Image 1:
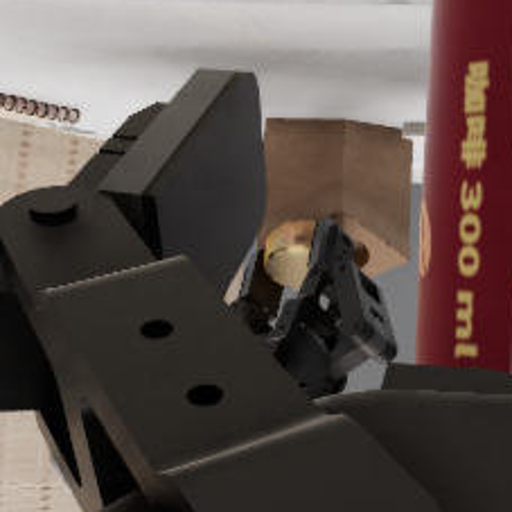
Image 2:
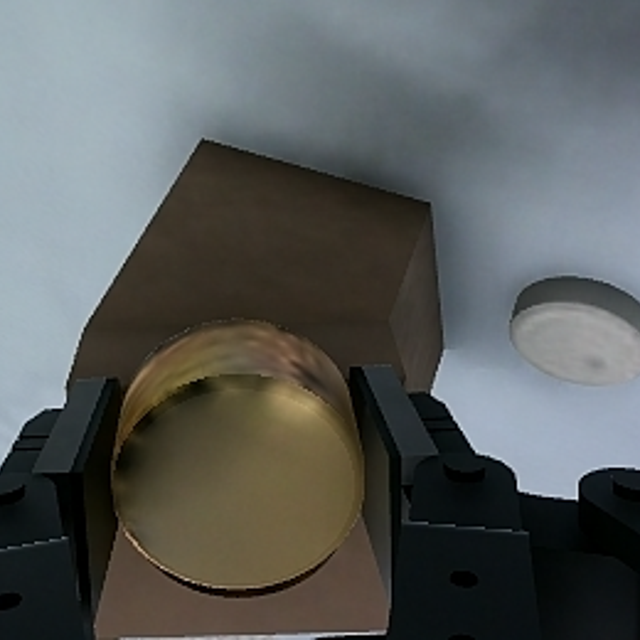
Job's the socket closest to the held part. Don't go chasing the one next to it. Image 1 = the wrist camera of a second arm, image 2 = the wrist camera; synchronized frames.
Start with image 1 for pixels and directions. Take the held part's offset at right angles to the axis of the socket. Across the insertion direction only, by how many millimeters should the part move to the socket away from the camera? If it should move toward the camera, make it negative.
+19.4 mm
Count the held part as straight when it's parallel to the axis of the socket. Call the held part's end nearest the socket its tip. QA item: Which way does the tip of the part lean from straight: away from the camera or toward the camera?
The tip leans 2.7° away from the camera.
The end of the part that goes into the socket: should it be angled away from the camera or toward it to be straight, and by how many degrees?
Toward the camera, 2.7°
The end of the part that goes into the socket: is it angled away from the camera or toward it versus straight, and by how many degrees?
Away from the camera, 2.7°
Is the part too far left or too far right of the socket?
left
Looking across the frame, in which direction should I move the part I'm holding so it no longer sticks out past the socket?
To the right.
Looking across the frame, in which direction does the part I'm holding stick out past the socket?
To the left.
